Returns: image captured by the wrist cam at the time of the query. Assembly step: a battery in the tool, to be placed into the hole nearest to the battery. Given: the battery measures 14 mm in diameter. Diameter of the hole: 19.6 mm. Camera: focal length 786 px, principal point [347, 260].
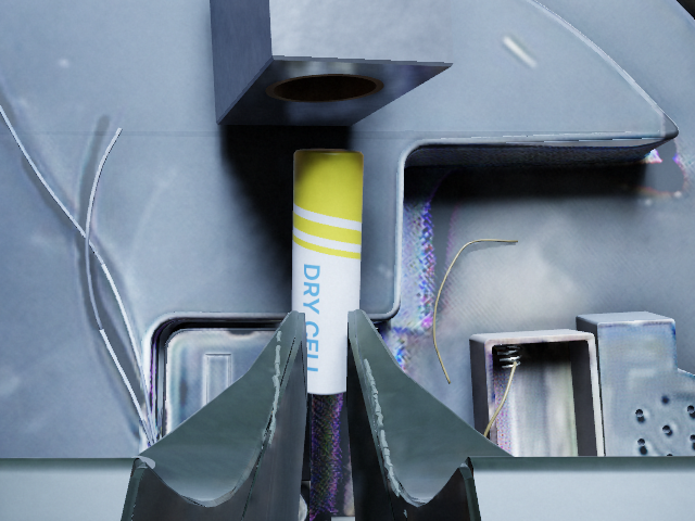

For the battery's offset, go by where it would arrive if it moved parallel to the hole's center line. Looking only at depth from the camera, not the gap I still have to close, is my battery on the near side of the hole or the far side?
It's on the far side.
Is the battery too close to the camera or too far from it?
Too far
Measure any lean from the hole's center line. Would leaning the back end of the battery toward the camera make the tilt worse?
No
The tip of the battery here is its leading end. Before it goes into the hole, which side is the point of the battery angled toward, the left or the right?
It's angled toward the right.
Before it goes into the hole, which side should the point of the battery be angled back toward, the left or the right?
It should be angled back toward the left.
